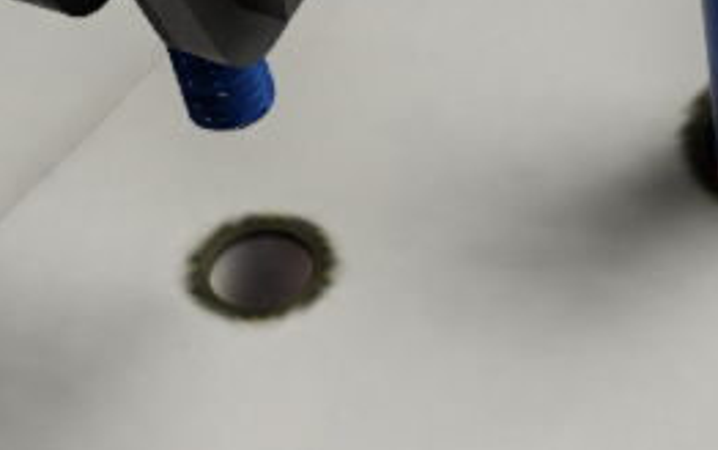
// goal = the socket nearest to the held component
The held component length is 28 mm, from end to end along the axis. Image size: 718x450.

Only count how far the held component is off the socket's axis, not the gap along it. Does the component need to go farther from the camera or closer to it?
Closer to the camera, by 1.7 mm.
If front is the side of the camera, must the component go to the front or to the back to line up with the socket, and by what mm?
To the front, 1.7 mm.
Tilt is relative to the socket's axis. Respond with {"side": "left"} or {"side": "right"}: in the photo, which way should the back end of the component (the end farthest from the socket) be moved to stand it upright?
{"side": "right"}
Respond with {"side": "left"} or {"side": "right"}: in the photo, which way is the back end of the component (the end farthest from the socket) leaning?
{"side": "left"}
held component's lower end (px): [232, 103]
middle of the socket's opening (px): [260, 267]
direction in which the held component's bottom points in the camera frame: [0.23, 0.69, 0.68]
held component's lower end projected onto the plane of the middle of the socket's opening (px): [257, 253]
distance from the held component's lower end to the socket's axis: 1.7 mm
